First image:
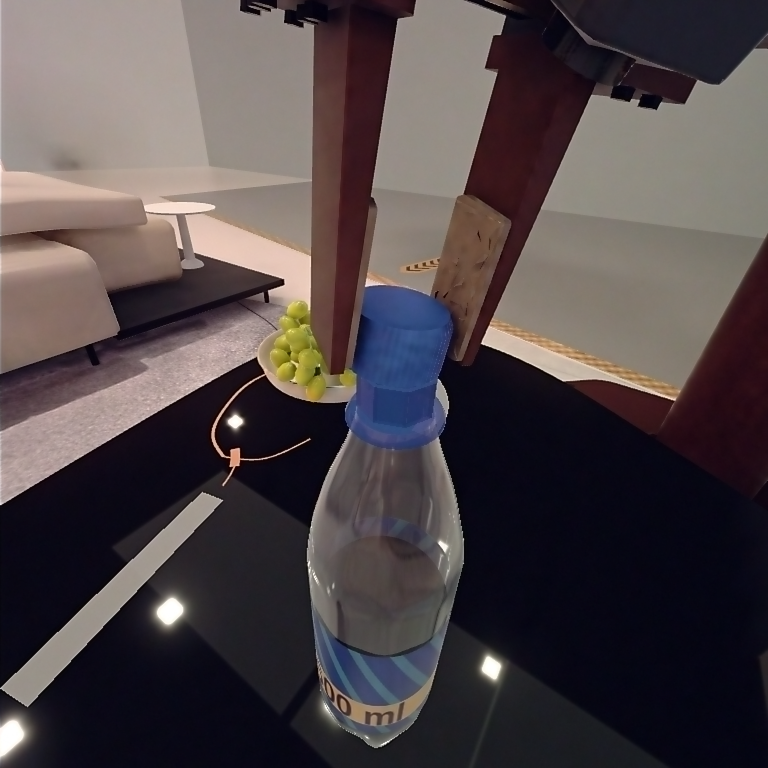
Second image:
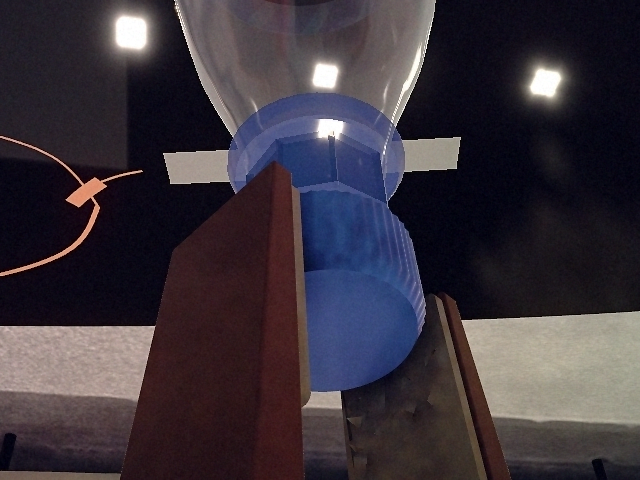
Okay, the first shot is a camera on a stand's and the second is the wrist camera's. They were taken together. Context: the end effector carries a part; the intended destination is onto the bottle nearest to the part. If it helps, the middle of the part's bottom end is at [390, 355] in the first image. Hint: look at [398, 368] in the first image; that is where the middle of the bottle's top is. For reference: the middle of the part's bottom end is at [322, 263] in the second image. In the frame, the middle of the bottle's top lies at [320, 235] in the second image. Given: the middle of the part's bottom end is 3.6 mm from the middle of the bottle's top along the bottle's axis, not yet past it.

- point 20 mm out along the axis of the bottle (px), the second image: [327, 335]

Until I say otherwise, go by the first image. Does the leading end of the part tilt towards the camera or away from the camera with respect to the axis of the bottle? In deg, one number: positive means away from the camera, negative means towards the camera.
3

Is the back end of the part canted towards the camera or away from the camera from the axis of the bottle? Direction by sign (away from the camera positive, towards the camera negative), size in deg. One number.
-3
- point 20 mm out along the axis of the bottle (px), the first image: [403, 304]
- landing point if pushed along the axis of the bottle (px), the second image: [321, 246]

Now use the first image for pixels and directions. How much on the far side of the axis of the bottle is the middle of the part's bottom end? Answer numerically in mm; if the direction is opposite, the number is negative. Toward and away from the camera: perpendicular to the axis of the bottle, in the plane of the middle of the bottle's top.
0.9
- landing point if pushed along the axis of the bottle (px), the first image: [389, 366]

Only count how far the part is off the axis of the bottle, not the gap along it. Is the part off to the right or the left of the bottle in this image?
The left

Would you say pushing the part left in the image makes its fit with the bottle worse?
Yes
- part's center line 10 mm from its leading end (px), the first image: [396, 325]
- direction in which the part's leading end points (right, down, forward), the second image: [-0.05, -0.65, 0.76]

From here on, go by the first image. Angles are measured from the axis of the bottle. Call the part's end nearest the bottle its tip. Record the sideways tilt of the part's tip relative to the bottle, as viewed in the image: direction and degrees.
Left, 7°

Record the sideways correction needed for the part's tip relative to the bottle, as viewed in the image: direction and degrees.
Right, 7°
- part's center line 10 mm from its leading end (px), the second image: [325, 306]
